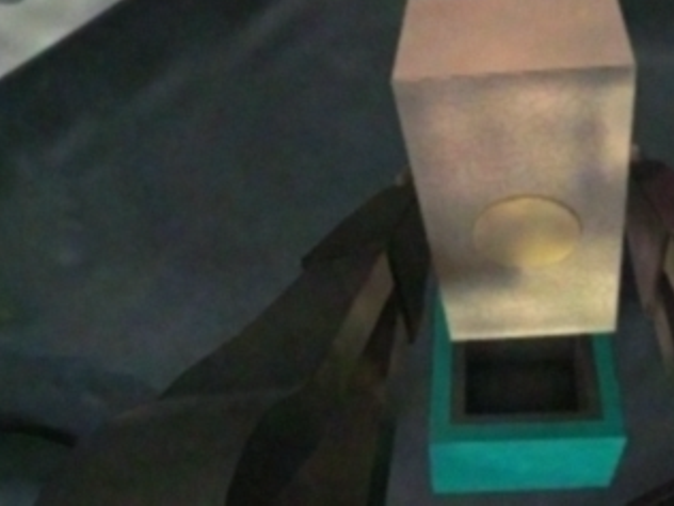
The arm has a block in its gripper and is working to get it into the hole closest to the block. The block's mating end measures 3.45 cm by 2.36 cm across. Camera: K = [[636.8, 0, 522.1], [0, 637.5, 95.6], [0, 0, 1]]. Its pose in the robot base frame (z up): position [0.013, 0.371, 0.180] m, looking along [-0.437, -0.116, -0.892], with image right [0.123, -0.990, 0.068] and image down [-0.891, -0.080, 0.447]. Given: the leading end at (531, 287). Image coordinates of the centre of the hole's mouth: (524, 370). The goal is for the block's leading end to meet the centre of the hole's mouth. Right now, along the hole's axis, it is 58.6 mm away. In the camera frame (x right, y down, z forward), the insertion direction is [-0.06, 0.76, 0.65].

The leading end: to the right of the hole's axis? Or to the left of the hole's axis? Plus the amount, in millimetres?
1 mm left
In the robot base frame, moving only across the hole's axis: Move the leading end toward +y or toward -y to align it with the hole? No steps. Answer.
-y
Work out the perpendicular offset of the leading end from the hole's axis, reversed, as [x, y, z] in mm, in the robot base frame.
[2.6, -2.4, -9.8]
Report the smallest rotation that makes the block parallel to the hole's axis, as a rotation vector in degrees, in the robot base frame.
[2, -1, -6]
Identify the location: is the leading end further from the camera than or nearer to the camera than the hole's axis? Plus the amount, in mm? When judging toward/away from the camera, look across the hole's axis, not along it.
10 mm nearer
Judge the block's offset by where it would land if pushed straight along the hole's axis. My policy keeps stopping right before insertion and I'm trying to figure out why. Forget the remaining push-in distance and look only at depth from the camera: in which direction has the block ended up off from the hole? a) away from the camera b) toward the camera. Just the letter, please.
b
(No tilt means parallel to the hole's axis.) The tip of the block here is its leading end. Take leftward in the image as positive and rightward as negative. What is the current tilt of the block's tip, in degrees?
-6°
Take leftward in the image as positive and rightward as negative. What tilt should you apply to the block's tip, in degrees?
6°
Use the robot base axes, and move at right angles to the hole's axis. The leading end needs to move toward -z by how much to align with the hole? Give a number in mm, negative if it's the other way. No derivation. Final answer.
10
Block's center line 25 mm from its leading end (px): (525, 215)
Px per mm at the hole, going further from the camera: 3.3
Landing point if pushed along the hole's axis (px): (517, 405)
